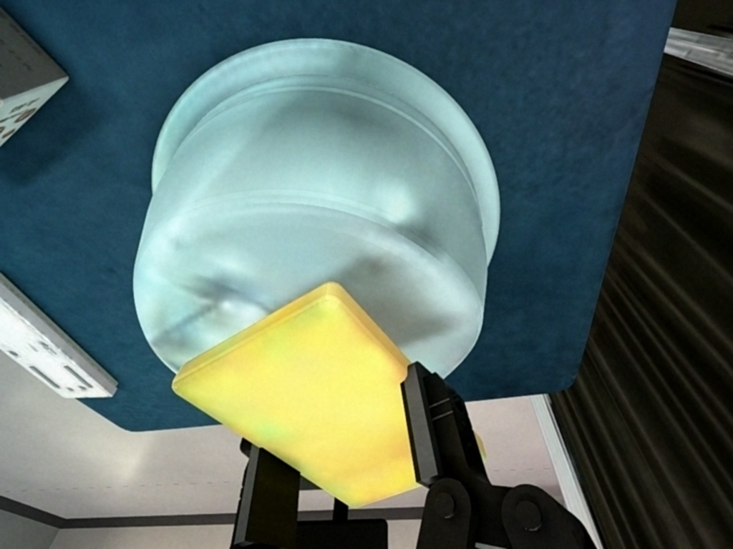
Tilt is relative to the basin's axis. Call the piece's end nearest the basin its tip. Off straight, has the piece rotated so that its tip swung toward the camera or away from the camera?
Away from the camera
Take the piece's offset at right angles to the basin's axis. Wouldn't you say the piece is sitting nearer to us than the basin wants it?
Yes
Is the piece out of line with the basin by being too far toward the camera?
Yes
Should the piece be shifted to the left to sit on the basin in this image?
Yes
